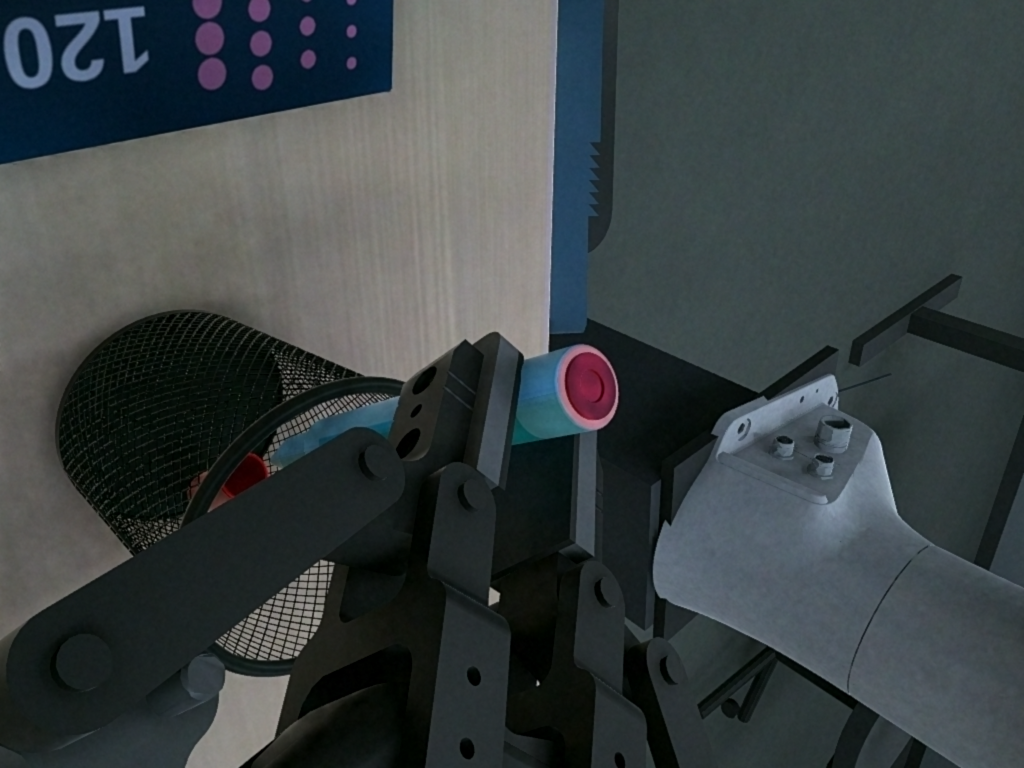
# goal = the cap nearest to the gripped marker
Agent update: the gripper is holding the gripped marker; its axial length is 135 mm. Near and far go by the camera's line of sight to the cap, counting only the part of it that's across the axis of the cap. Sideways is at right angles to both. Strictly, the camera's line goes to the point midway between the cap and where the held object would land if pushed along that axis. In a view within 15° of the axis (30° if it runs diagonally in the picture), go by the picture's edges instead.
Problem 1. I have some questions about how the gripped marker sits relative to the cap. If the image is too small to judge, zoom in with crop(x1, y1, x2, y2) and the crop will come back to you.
crop(200, 400, 330, 530)
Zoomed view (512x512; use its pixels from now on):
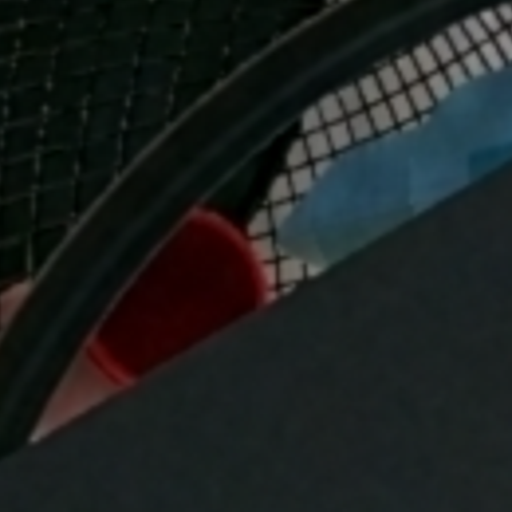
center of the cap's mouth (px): (175, 301)
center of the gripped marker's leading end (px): (293, 237)
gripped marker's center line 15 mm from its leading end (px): (382, 216)
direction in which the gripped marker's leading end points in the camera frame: [-0.64, 0.17, 0.75]

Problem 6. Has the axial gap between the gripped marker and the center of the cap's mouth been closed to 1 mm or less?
no
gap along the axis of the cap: 28.4 mm
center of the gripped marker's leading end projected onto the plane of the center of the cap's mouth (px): (174, 291)

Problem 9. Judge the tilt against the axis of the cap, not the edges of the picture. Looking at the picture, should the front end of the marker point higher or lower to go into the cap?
lower

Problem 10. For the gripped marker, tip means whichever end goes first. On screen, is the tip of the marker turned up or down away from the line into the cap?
up

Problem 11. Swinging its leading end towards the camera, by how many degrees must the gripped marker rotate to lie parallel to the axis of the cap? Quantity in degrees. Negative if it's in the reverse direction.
-3.1

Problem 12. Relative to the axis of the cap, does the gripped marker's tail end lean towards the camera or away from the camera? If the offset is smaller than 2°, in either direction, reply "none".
away
